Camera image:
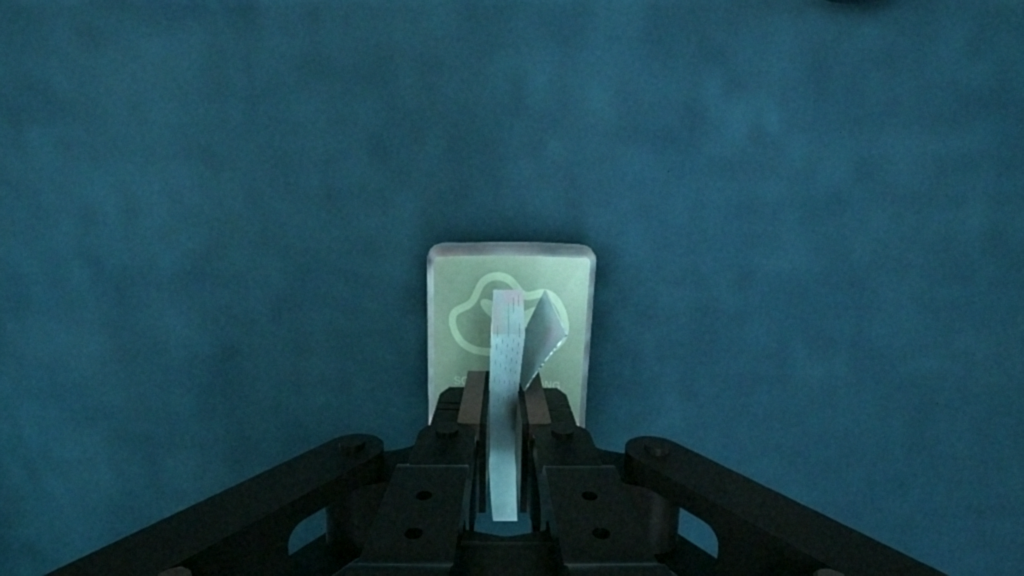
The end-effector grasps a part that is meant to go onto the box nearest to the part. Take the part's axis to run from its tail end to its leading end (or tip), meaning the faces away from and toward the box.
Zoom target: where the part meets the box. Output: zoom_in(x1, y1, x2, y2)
zoom_in(250, 116, 710, 576)
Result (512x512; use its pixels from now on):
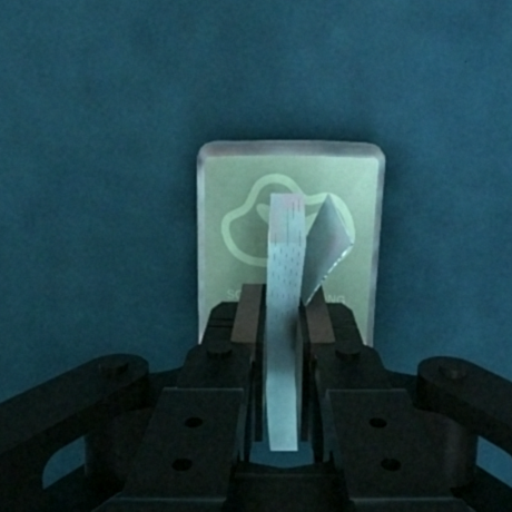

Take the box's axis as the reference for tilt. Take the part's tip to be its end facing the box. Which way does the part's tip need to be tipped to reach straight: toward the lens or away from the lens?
Away from the lens, by 22°.

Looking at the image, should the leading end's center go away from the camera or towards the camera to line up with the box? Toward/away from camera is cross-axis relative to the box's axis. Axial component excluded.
Towards
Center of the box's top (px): (288, 278)
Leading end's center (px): (289, 306)
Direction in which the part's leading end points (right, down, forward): [-0.02, -0.56, 0.83]
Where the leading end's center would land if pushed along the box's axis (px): (289, 285)
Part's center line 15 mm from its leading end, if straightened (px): (290, 330)
